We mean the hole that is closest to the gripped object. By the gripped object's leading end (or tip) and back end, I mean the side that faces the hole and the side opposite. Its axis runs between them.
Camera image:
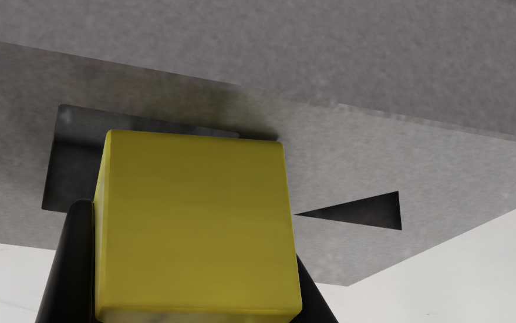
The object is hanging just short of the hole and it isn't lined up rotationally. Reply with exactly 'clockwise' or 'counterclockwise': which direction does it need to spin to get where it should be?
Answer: clockwise

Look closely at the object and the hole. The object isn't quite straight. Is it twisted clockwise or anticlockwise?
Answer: anticlockwise

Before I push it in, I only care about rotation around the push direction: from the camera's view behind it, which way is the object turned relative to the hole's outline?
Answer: Counterclockwise

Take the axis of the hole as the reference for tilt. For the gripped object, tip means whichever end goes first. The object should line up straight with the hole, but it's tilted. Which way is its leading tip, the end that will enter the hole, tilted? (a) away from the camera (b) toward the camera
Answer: a

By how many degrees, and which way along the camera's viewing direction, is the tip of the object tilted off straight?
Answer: 7.1° away from the camera

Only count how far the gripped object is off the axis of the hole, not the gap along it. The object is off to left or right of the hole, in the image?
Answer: Right

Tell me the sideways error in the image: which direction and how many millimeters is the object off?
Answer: Right, 9.1 mm

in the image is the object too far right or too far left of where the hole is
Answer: too far right

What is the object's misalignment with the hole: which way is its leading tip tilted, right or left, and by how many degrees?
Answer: Left, 5.4 degrees

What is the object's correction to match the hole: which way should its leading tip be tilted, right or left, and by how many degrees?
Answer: Right, 5.4 degrees

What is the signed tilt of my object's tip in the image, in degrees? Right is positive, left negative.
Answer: -5.4°
